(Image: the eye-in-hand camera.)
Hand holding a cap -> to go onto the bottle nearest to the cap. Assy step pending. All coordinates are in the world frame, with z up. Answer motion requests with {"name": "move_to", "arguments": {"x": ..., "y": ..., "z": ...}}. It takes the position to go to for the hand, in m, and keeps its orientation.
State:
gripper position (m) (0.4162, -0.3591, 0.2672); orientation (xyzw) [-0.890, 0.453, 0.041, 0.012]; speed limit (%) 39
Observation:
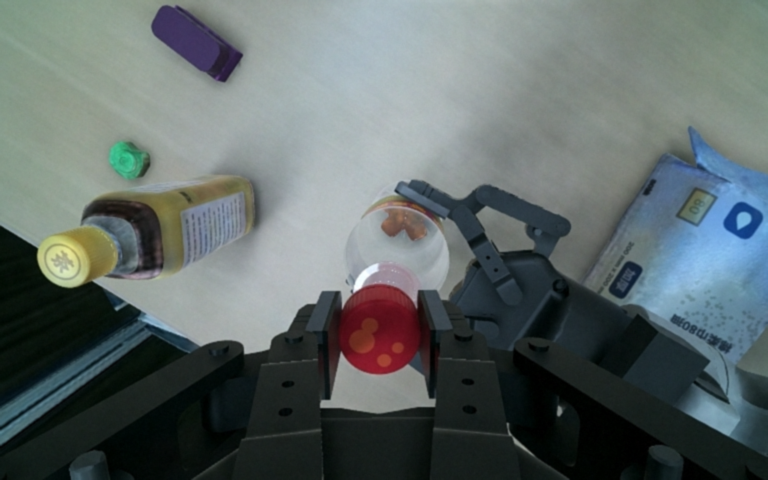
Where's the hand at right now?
(0.4162, -0.3591, 0.2672)
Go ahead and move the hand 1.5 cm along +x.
{"name": "move_to", "arguments": {"x": 0.4312, "y": -0.3591, "z": 0.2672}}
